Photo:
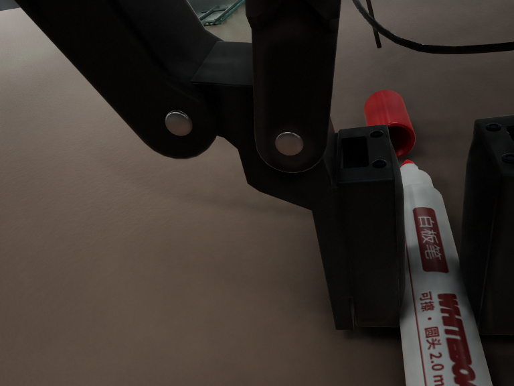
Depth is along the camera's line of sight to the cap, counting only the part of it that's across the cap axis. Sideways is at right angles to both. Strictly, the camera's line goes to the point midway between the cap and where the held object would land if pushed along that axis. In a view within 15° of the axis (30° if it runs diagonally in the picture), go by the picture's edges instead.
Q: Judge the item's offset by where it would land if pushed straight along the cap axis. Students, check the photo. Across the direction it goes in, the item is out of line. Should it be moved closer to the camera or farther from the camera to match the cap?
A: Closer

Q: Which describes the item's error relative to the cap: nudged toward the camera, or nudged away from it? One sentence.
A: It's nudged away from the camera.

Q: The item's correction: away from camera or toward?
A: Toward the camera.

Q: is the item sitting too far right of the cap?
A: yes

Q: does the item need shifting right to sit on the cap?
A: no

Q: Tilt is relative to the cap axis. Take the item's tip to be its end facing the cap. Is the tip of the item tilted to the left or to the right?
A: The tip is tilted to the right.

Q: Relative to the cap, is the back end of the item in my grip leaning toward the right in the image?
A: No

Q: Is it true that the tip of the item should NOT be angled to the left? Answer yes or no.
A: no
